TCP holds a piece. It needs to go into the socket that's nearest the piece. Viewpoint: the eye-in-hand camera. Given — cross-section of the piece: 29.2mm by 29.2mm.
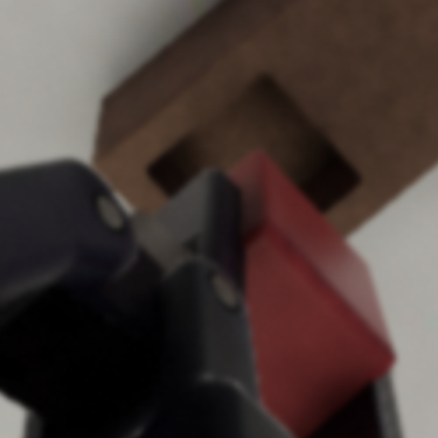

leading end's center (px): (250, 262)
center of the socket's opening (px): (254, 175)
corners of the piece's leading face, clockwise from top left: (127, 259), (257, 142), (372, 266), (243, 380)
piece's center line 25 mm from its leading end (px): (257, 344)
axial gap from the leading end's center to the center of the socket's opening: 24.1 mm
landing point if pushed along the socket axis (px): (243, 190)
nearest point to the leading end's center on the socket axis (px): (263, 245)
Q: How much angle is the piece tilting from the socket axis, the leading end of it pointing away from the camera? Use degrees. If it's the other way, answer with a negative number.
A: +5
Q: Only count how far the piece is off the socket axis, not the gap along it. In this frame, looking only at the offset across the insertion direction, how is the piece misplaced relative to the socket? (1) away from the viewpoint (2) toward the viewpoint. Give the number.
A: 1
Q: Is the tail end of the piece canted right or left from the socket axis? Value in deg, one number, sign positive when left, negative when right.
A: +1
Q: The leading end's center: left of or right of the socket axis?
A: left
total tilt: 5°
